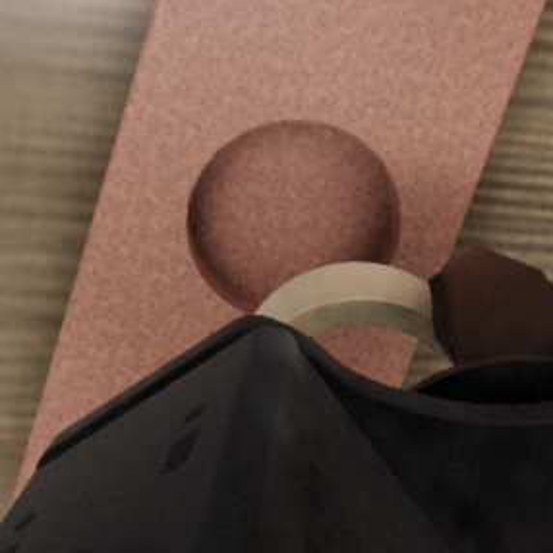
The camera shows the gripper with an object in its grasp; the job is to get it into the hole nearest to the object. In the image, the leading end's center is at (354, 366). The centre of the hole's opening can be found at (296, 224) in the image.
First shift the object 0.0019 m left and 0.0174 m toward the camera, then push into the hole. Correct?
Not yet. Swing the object's rear end 7 degrees right, pivoting on its leading end. Then make that move, and slide it straight in.
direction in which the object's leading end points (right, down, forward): [-0.07, -0.29, 0.95]
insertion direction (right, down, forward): [-0.18, -0.25, 0.95]
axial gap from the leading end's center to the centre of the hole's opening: 0.0334 m
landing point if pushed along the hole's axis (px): (329, 294)
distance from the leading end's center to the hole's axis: 0.0175 m
